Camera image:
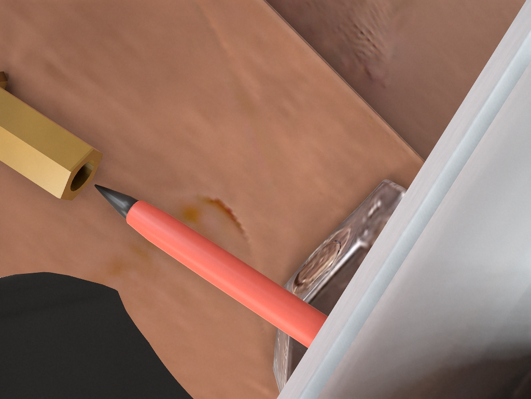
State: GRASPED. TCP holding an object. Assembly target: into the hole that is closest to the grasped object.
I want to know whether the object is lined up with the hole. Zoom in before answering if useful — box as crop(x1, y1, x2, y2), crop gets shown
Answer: crop(20, 130, 200, 310)
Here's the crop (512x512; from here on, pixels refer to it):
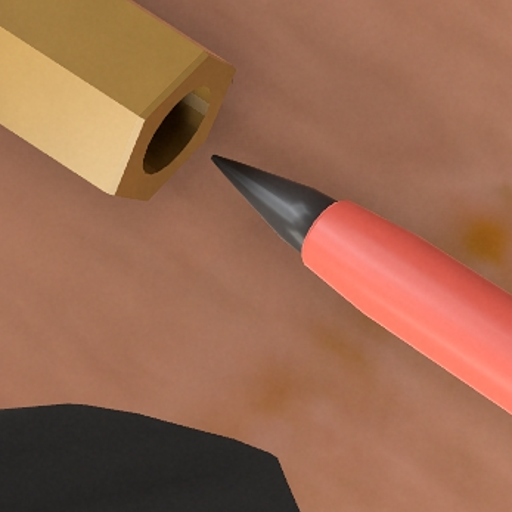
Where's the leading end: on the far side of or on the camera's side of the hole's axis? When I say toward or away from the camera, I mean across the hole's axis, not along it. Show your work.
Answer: Leading end at x=212, y=157, hole at x=177, y=130
Gap along the axis ≈ 2.7 mm
Pushed straight in, it lands at x=189, y=141
Its miss has a component of 16.0 px away from the camera
Scale that way ≈ 3.39 px/mm
Offset = 16.0 / 3.39 = 4.7 mm
=> Far side
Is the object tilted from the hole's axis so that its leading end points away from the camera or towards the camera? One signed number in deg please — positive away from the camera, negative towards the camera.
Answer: 10
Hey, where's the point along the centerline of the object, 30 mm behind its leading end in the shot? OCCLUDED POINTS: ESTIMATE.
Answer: x=464, y=322
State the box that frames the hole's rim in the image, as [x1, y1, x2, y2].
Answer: [142, 86, 210, 174]
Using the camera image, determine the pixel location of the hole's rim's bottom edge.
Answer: x=146, y=174
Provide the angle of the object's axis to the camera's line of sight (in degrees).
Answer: 64°
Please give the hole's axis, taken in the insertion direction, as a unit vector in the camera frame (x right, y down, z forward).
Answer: [-0.84, -0.54, 0.02]
